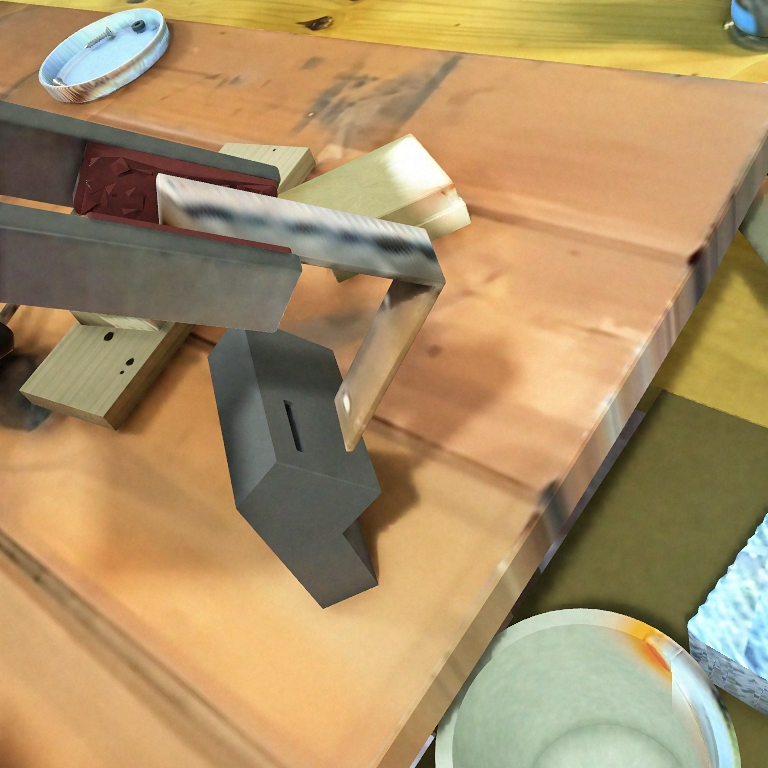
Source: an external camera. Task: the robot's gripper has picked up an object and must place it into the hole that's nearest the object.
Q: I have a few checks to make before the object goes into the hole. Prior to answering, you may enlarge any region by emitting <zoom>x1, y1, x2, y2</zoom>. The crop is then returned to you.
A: <zoom>210, 230, 560, 580</zoom>
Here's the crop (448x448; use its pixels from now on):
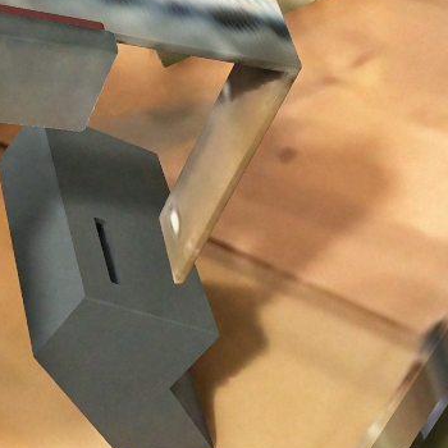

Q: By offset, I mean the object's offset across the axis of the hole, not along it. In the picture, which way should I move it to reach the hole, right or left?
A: left

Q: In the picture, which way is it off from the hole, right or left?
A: right

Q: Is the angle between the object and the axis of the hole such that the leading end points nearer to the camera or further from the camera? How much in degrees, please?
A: further, 15°

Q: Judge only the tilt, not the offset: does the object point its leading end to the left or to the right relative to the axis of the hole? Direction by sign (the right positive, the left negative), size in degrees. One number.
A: 9

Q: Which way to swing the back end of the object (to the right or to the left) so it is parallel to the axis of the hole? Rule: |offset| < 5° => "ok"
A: right

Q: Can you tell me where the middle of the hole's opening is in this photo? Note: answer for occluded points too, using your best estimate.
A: (109, 250)

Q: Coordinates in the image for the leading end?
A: (170, 250)

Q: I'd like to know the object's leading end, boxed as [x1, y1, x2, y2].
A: [157, 216, 183, 285]

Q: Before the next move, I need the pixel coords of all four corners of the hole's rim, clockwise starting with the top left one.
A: (93, 216), (107, 221), (125, 286), (111, 282)

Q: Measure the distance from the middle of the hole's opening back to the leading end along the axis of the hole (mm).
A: 9.6 mm

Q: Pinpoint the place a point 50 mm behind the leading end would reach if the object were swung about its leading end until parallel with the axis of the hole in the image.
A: (314, 86)

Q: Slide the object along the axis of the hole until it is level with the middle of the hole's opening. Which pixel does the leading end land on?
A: (145, 278)
